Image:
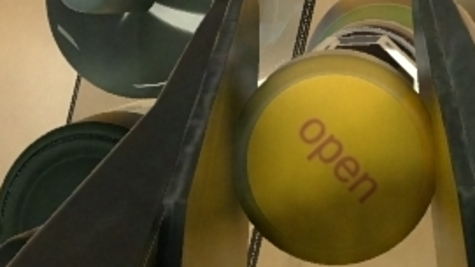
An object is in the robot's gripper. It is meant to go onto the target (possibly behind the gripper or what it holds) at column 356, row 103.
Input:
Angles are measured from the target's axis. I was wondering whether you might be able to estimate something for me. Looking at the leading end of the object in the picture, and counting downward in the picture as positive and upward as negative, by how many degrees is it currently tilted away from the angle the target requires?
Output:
-3°
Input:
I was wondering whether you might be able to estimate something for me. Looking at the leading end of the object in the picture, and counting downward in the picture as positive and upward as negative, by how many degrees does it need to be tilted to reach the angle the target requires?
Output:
+3°
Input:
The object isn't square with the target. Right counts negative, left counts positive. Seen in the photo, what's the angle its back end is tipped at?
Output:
-7°
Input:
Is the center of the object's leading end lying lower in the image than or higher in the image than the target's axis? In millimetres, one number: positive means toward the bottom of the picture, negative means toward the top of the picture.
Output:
5.6
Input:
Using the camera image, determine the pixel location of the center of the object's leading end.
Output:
[336, 145]
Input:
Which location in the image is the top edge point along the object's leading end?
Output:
[336, 48]
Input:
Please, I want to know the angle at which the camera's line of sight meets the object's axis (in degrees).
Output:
11
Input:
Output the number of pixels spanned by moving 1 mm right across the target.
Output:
5.3
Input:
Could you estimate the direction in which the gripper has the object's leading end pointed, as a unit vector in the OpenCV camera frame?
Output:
[0.02, 0.02, 1.00]
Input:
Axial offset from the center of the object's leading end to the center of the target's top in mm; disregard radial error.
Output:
Hard to tell when looking along the axis: roughly 11 to 27 mm. A look from the side would settle it.
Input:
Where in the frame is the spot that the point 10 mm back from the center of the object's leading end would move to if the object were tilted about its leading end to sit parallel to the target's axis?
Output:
[326, 154]
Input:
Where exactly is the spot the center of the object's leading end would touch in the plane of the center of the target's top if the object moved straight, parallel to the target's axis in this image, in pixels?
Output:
[348, 133]
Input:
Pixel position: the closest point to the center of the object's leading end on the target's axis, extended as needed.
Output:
[346, 112]
